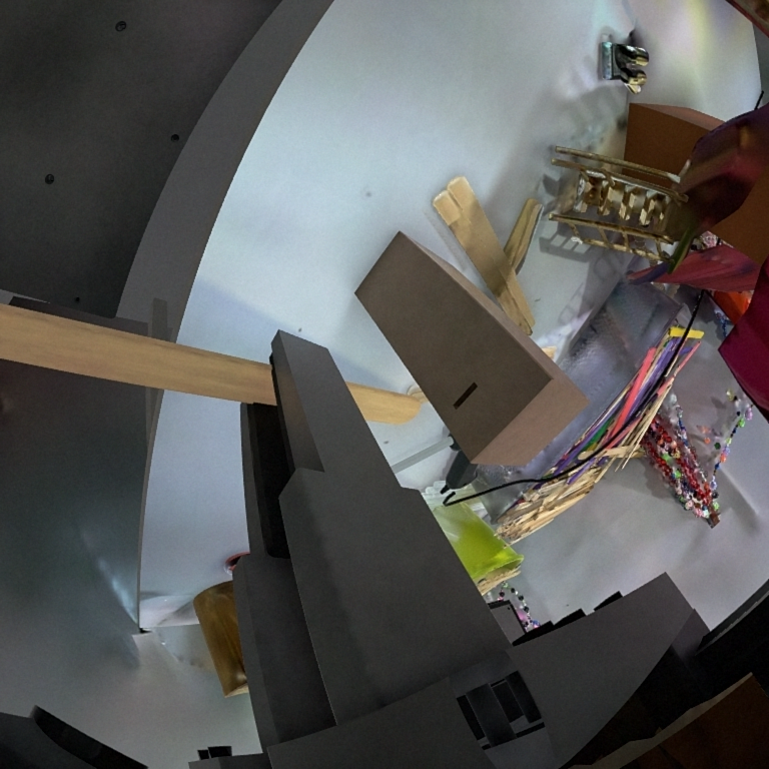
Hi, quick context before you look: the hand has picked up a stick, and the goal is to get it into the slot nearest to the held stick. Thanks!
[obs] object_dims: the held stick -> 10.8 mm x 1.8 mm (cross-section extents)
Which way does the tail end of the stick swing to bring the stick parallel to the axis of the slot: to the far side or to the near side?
far side
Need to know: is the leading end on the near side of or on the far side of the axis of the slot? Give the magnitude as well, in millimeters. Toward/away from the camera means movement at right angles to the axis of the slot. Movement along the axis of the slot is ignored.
far side, 5.9 mm
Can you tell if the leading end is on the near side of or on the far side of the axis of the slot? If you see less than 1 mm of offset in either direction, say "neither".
far side
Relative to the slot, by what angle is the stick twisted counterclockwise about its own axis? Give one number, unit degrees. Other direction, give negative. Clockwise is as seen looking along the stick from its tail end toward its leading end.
2
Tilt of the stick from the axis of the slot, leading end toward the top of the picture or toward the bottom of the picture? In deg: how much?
up, 1°
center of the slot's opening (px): (465, 396)
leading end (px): (416, 412)
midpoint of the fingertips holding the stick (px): (282, 379)
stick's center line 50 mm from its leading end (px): (279, 388)
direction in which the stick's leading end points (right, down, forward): [0.69, 0.16, 0.70]
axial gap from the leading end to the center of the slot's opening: 15.8 mm
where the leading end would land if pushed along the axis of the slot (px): (445, 418)
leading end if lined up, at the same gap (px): (437, 387)
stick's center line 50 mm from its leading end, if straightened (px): (277, 382)
